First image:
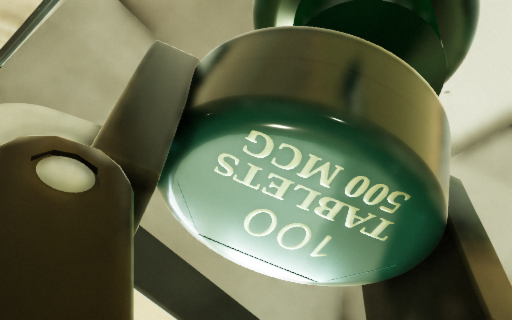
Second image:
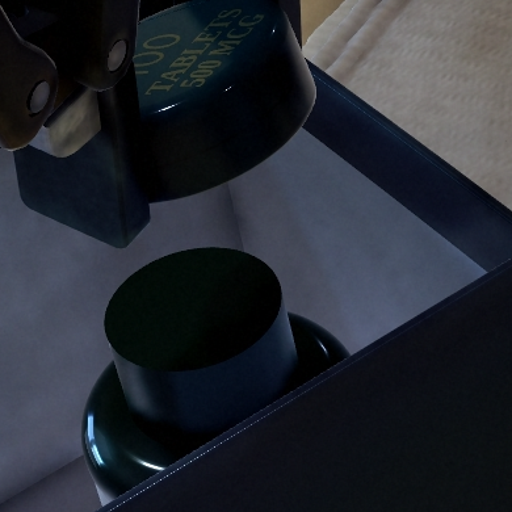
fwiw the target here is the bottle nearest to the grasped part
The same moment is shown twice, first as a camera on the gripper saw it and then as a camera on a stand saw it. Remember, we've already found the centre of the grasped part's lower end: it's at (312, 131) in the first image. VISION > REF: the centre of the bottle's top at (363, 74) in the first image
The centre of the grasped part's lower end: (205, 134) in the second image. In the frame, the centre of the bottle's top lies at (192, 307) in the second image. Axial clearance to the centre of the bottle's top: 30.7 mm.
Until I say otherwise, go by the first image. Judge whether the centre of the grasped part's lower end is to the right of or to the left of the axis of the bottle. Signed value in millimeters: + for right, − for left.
-8.0
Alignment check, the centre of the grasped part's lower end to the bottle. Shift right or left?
right
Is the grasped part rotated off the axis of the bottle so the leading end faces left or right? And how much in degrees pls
right, 8°
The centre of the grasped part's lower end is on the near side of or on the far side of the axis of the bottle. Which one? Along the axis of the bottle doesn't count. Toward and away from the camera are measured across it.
near side
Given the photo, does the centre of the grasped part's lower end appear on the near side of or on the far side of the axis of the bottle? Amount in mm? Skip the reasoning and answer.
near side, 7.5 mm
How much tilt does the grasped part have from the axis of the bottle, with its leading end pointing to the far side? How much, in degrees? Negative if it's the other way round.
-13
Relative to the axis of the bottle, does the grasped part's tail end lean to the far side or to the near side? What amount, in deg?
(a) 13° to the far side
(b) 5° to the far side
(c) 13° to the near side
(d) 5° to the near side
a
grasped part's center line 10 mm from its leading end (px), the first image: (298, 183)
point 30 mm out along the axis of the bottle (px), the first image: (364, 170)
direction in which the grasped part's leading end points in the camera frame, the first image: [0.25, -0.75, 0.61]
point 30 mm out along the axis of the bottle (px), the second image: (155, 172)
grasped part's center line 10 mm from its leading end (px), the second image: (181, 83)
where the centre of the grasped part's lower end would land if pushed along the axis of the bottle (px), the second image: (241, 273)
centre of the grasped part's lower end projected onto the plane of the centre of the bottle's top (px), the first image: (322, 38)
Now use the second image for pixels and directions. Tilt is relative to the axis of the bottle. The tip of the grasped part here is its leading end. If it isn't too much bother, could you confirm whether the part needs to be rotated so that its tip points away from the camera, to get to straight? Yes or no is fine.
Yes
